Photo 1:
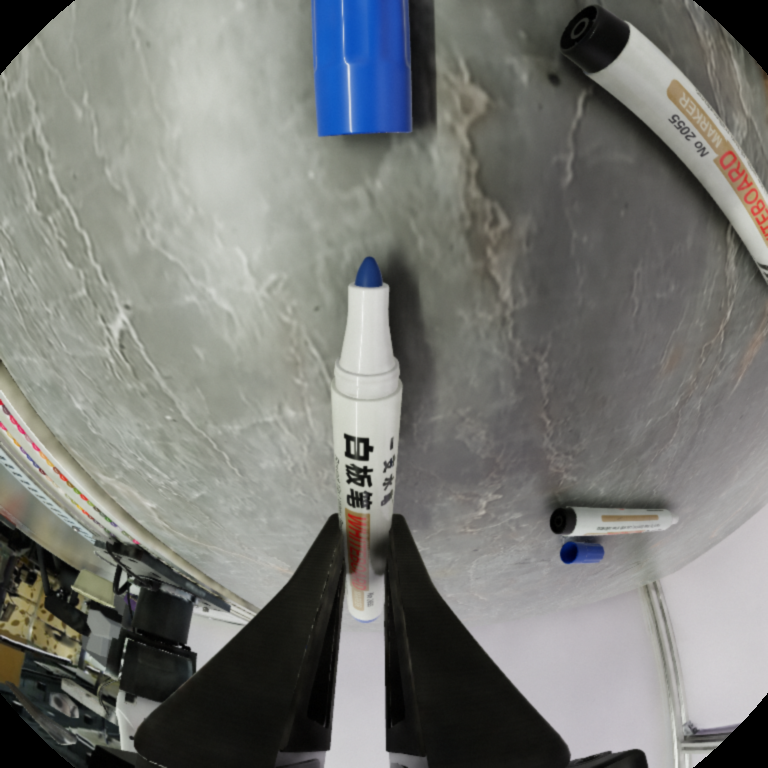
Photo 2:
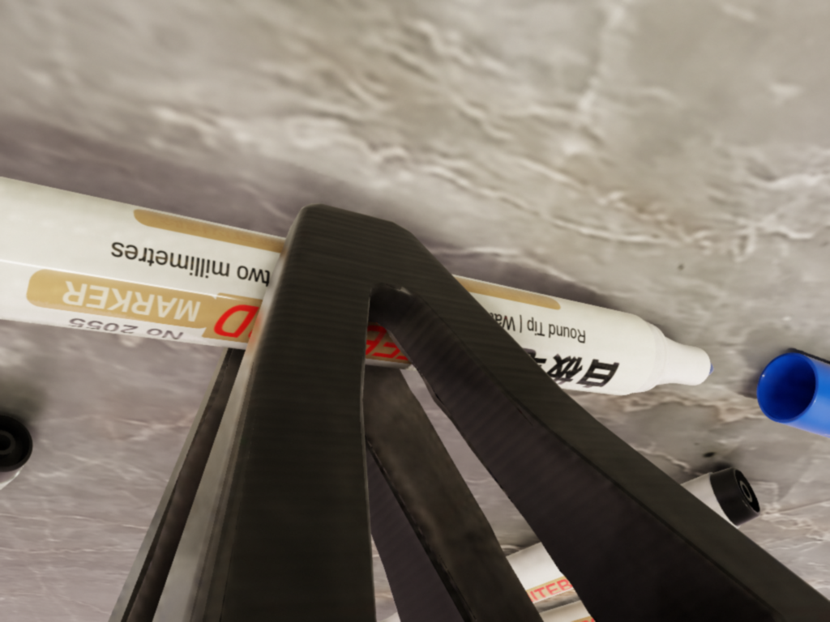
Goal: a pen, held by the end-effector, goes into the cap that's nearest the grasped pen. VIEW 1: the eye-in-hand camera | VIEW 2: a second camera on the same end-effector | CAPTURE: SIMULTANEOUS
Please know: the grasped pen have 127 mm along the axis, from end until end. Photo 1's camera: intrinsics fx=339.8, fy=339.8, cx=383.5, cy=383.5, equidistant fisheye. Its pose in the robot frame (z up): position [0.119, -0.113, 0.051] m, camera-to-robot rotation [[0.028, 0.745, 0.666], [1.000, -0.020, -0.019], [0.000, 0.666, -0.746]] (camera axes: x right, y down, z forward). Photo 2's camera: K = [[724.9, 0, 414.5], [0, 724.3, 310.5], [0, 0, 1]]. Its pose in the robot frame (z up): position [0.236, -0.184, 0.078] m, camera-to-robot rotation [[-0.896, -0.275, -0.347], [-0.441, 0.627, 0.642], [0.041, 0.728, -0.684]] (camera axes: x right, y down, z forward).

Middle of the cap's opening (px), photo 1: (365, 133)
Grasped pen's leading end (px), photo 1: (369, 256)
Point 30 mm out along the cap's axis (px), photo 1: (373, 301)
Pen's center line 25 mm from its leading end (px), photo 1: (366, 388)
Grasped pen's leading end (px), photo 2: (711, 369)
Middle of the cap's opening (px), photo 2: (786, 387)
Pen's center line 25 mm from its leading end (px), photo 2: (617, 353)
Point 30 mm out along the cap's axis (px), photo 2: (666, 347)
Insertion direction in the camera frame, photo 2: [0.90, 0.28, 0.35]
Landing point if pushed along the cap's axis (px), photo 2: (790, 395)
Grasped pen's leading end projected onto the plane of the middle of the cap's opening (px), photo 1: (363, 133)
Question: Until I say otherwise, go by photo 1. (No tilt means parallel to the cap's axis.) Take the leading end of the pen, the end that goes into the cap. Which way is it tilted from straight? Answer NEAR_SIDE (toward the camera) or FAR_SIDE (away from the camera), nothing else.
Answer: FAR_SIDE
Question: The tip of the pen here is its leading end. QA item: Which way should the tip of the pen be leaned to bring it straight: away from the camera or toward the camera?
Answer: The tip should be leaned 13° toward the camera.
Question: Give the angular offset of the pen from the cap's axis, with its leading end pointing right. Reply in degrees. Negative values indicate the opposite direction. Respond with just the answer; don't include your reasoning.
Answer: +4
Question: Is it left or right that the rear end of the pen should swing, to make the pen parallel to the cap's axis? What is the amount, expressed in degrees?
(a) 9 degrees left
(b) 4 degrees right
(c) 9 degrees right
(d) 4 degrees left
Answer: b
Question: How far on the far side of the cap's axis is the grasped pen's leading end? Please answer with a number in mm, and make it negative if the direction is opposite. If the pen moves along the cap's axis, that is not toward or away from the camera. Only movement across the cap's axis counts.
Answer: -2.0
